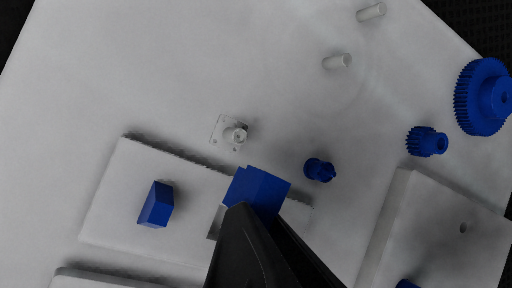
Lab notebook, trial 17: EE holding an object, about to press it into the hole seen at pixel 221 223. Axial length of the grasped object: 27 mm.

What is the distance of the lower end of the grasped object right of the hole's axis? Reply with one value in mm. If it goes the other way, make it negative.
-3.0

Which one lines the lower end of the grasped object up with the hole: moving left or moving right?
Right

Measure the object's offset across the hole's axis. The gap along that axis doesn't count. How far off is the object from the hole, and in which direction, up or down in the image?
26.5 mm up

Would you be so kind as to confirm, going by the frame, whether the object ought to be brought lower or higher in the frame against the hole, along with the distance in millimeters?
Lower, 26.5 mm
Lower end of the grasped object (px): (238, 187)
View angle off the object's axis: 26.5°
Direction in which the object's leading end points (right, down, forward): [-0.43, -0.11, 0.90]
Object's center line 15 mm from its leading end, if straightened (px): (253, 196)
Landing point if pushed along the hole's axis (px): (215, 174)
